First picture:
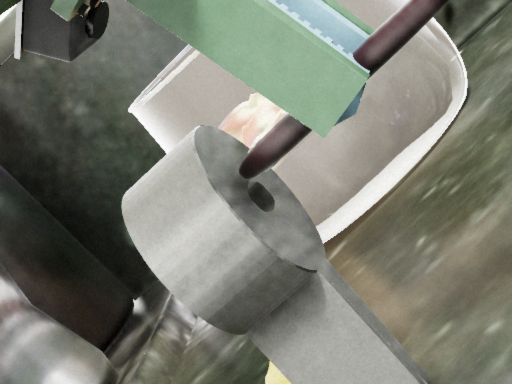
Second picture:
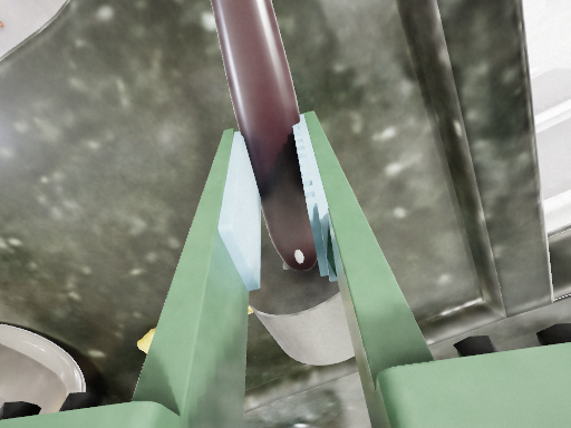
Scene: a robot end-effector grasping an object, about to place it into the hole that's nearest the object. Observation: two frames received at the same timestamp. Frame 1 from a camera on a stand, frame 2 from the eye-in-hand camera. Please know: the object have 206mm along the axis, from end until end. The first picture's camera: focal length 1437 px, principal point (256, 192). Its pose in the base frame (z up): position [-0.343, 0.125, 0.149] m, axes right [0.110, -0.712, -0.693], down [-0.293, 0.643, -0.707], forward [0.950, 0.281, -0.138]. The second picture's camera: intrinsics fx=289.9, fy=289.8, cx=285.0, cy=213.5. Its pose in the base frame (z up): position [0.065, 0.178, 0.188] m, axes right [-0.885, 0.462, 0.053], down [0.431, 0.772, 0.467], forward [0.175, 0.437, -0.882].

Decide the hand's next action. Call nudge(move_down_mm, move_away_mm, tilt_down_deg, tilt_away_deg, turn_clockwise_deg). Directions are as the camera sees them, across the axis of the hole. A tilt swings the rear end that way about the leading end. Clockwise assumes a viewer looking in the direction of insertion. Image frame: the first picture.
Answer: nudge(9.0, 1.8, 1, 14, 0)
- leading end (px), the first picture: (244, 173)
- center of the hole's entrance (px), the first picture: (261, 196)
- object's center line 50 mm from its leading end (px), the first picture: (349, 75)
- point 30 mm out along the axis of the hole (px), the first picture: (329, 135)
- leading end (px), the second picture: (303, 268)
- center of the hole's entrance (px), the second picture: (301, 258)
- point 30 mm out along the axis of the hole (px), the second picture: (270, 204)
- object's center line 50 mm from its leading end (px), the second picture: (276, 154)
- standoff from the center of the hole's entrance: 2 mm
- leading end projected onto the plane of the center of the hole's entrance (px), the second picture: (305, 270)
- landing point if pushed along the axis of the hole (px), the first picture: (241, 176)
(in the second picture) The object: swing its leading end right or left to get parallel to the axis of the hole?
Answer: right
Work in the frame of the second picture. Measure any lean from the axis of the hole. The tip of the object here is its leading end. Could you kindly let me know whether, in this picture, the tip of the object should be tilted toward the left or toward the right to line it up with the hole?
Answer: The tip should be tilted toward the right.
